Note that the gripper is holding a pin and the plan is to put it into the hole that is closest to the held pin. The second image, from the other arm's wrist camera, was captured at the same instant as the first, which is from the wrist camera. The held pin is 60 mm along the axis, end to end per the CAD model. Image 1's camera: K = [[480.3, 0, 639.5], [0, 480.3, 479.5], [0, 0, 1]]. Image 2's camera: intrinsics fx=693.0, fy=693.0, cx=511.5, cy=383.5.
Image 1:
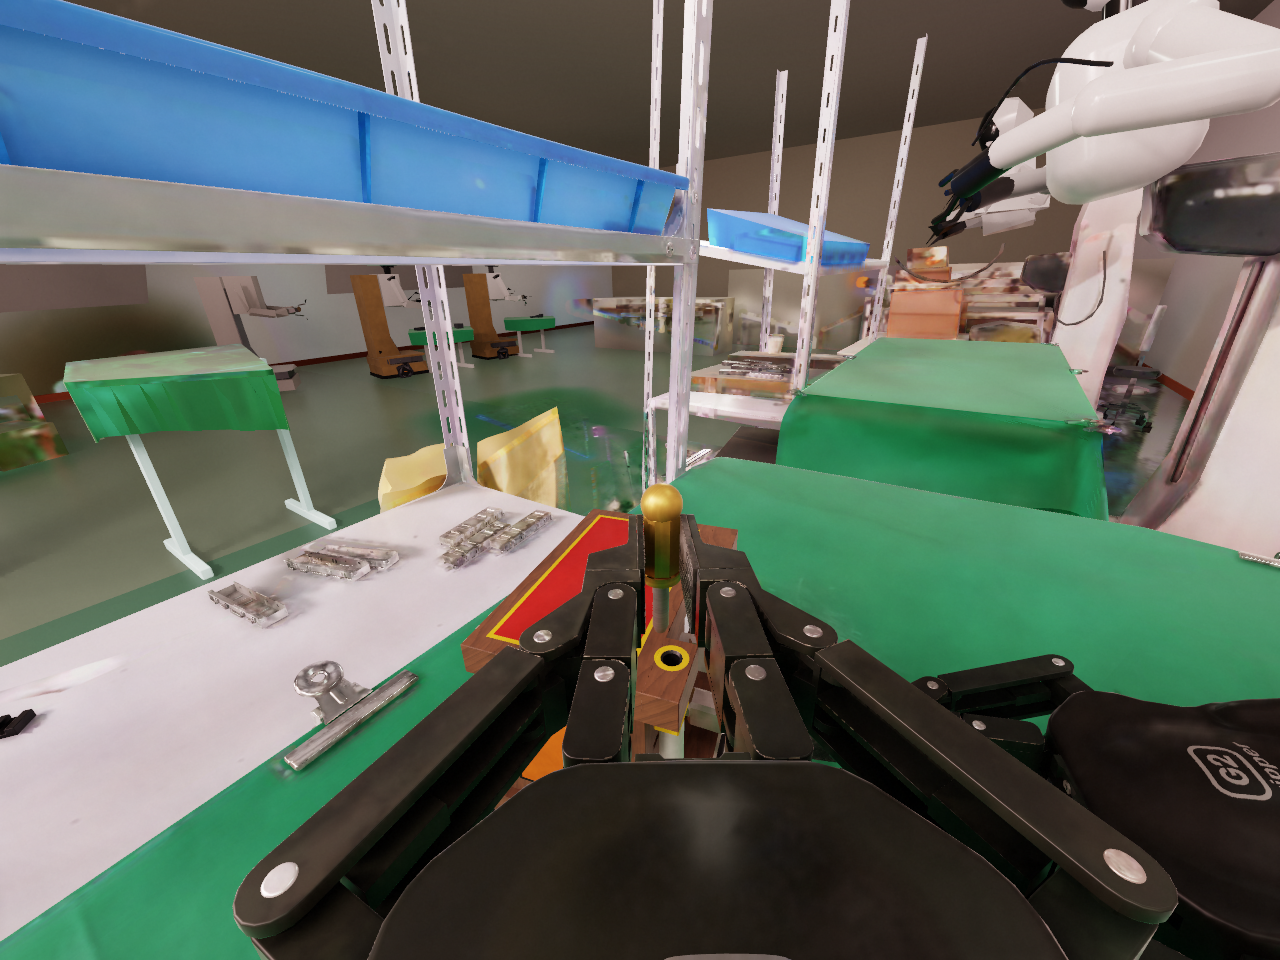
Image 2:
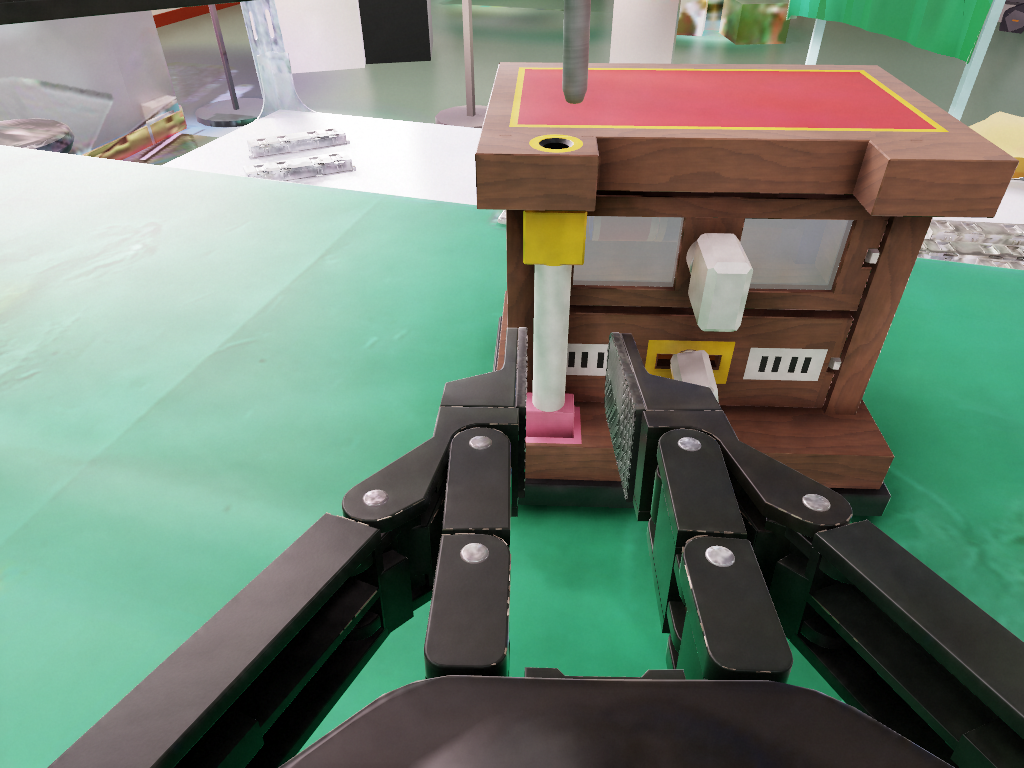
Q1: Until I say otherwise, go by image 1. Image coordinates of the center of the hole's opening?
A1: (671, 657)

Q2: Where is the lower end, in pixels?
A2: (660, 629)

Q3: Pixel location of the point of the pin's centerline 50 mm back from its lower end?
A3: (661, 512)

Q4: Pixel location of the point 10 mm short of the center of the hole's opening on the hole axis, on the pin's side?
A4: (671, 636)

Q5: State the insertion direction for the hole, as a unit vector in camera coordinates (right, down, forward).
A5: [0.02, 0.92, 0.39]

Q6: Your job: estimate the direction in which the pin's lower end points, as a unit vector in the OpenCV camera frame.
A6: [0.01, 0.91, 0.42]

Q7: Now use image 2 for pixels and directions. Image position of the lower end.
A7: (574, 101)

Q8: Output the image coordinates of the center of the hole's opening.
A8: (556, 143)

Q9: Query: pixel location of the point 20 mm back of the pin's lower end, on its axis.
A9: (577, 8)

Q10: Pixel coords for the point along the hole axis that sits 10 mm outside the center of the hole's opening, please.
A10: (557, 100)

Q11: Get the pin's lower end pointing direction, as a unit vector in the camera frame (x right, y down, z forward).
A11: [0.03, 0.78, 0.62]

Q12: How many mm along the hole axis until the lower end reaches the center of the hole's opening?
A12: 8.1 mm

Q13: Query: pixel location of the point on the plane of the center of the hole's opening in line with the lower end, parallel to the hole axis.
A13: (572, 135)

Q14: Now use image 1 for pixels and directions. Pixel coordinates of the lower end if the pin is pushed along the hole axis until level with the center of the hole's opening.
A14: (660, 646)

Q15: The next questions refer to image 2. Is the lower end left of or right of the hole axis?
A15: Right

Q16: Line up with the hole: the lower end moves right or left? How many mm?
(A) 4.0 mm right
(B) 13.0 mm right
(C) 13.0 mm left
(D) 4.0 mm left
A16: D

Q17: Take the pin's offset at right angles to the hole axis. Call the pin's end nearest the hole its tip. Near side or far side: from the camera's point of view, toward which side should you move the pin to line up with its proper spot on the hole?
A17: Near side

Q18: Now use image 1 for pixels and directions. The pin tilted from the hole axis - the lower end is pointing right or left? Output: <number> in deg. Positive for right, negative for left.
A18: -1

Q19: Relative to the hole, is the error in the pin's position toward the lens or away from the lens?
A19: Away from the lens

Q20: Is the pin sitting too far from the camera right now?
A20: Yes
